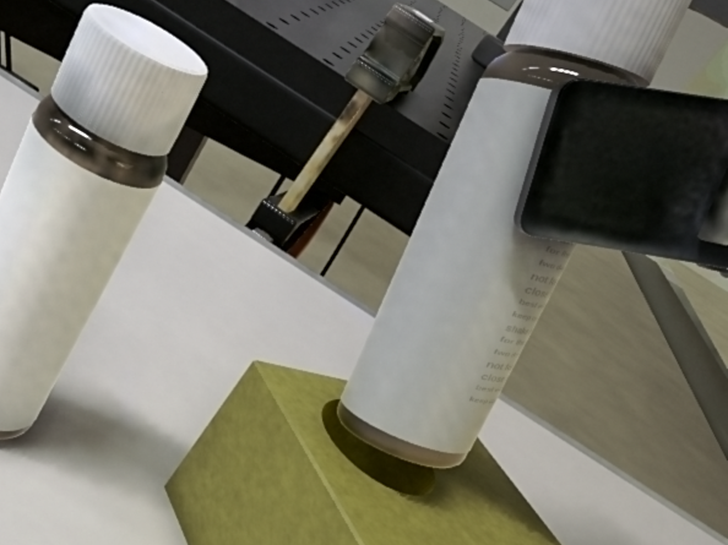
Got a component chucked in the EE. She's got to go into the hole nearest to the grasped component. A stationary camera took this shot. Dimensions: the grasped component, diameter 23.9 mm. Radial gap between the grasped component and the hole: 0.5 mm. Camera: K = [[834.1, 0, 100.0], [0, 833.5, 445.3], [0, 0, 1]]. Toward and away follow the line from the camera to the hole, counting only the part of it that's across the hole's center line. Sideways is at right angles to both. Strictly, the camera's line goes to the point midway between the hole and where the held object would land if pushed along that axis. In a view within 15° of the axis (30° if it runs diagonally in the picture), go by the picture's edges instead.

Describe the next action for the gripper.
Swing the component's top 15.8 deg right and 8.1 deg to the near side, pivoting on its lower end. Move the component 1.6 mm left and 2.6 mm to the far side. Then push it straight in.
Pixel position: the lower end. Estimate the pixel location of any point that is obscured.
[395, 439]
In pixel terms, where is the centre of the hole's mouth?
[378, 445]
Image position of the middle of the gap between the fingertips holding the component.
[516, 154]
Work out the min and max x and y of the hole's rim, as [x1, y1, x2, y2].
[321, 399, 435, 495]
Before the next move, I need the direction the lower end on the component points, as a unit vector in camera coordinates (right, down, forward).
[-0.28, 0.88, 0.39]
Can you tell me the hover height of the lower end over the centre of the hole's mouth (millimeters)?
4.2 mm
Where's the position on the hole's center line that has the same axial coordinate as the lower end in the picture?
[392, 429]
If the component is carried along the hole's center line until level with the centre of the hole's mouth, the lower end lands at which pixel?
[381, 455]
